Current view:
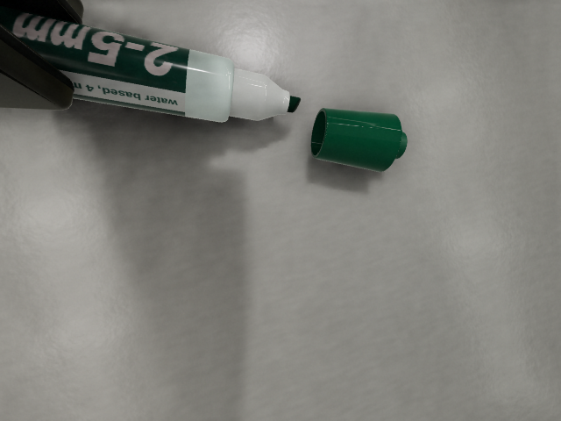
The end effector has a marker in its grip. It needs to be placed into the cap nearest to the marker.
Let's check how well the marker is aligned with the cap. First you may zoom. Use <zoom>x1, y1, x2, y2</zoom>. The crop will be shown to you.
<zoom>210, 10, 380, 180</zoom>
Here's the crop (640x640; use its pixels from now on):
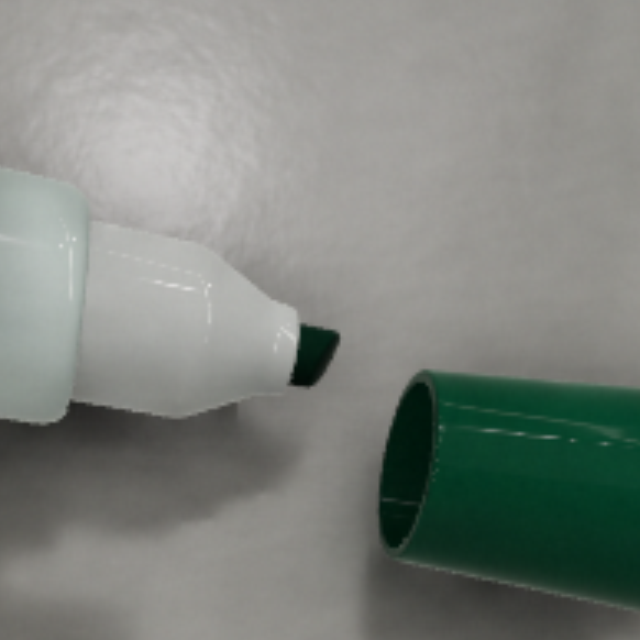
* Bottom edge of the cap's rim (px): (390,547)
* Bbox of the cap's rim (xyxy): [380, 381, 433, 547]

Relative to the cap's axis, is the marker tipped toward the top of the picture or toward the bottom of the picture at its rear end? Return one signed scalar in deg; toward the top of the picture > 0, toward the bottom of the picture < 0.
1
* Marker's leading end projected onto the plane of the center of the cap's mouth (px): (412,367)

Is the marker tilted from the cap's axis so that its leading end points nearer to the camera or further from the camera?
Further

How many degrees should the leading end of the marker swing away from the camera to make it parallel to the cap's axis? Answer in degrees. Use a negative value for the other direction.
-5
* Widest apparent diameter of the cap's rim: 168 px
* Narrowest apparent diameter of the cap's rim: 45 px
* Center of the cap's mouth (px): (405,466)

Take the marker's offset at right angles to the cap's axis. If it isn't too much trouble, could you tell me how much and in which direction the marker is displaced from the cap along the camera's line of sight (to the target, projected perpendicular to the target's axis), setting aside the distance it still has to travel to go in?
3 mm away from the camera

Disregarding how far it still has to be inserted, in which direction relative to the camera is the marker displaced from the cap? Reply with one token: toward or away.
away

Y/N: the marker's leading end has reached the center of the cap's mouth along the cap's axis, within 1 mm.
No
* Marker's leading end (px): (339,355)
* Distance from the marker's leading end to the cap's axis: 0.8 cm
